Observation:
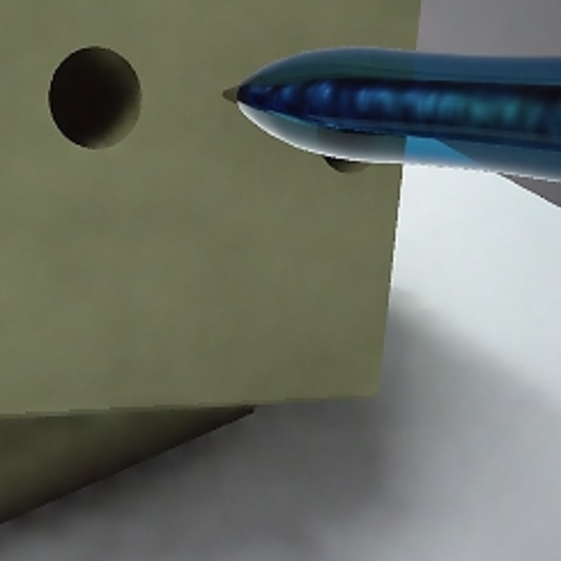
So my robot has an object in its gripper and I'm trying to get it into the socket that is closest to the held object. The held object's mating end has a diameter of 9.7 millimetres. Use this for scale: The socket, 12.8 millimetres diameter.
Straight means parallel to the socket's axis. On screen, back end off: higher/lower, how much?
Lower, 3°

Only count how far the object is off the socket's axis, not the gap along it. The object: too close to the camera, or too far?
Too far

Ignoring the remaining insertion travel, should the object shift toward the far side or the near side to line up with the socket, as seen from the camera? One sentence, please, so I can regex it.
It should shift toward the near side.

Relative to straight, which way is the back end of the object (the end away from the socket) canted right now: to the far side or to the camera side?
Far side

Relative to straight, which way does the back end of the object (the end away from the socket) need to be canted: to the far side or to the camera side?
Camera side

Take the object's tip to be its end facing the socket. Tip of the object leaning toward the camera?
Yes
